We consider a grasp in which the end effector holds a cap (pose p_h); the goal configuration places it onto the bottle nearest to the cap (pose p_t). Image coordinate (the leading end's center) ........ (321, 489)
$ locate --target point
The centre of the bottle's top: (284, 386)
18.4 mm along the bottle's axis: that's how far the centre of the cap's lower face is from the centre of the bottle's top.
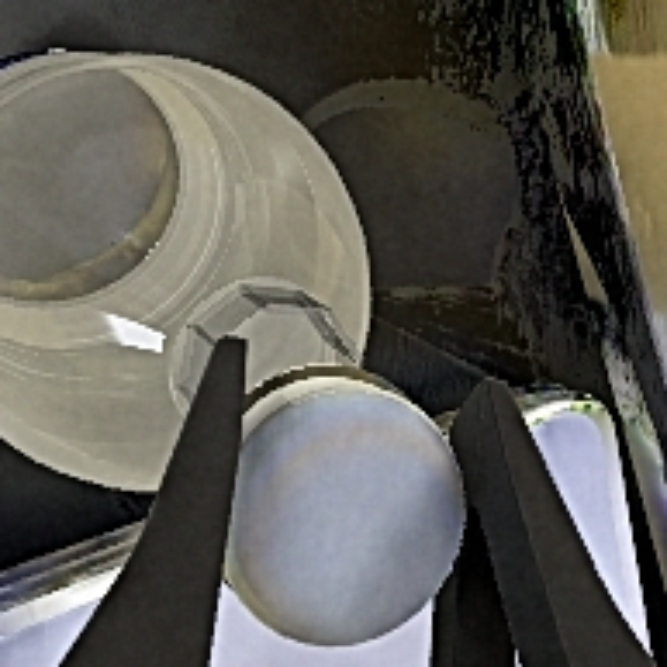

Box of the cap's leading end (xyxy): [194, 364, 440, 619]
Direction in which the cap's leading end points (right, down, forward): [-0.27, 0.14, 0.95]
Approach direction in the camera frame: [-0.45, -0.08, 0.89]
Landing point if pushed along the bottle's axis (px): (279, 443)
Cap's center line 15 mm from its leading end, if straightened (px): (364, 535)

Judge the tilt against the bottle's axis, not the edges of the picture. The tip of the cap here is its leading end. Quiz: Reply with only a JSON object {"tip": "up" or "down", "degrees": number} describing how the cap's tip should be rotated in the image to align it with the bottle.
{"tip": "up", "degrees": 13}

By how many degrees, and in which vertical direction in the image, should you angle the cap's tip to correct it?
13° up

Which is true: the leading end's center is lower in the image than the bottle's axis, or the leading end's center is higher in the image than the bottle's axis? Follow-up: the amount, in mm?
Lower, 8.6 mm

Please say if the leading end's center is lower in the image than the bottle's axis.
Yes

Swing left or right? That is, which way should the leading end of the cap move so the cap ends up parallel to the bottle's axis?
Left

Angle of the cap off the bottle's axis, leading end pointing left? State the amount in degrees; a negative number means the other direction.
-10
